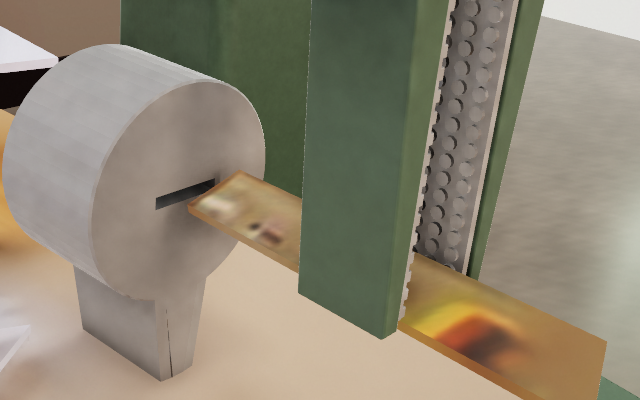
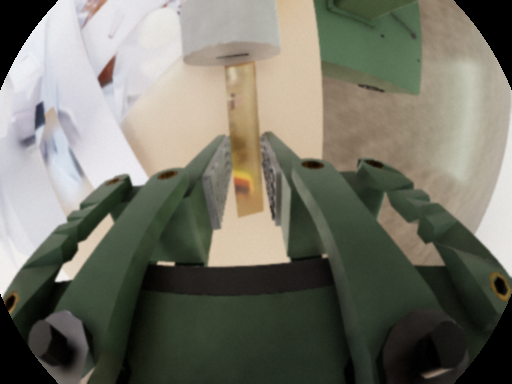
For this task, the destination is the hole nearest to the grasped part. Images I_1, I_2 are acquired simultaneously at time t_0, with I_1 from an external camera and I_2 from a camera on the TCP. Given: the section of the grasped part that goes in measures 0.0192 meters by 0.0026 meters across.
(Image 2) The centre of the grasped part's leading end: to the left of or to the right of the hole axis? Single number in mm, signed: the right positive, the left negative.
4.2

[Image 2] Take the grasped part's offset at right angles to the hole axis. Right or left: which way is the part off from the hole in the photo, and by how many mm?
Right, 4.2 mm

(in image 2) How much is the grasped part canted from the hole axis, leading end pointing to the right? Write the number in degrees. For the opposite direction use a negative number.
1

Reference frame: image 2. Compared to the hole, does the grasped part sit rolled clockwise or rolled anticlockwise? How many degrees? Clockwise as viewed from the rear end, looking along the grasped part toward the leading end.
Anticlockwise, 14°

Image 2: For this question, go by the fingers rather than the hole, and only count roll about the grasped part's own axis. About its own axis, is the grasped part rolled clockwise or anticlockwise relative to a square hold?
Anticlockwise

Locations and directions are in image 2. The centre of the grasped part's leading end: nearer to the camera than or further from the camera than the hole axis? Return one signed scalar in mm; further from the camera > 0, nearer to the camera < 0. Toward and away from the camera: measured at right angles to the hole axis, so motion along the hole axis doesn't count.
-2.0

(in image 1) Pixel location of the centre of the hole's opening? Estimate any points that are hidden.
[186, 193]

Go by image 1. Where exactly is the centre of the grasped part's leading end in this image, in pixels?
[213, 190]

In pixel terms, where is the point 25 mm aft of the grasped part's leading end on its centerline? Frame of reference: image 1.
[284, 226]

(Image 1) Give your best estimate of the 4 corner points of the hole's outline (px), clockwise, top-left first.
[155, 197], [214, 178], [214, 189], [155, 210]

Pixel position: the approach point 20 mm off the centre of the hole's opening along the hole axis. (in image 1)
[242, 221]

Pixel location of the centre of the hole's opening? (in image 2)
[232, 56]

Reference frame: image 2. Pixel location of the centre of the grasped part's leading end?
[239, 62]

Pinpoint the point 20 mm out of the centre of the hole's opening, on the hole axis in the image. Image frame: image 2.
[235, 86]

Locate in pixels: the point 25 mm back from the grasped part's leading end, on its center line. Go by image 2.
[242, 101]

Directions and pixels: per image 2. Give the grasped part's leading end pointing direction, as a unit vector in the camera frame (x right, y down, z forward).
[-0.06, -0.88, -0.47]

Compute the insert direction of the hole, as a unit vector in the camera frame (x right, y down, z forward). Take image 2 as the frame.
[-0.08, -0.88, -0.46]

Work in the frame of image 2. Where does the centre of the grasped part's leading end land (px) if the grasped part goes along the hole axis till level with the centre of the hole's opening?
[239, 54]

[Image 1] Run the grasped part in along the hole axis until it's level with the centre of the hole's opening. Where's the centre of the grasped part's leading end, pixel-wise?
[198, 182]

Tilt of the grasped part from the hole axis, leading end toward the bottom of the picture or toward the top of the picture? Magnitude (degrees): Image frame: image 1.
Up, 1°
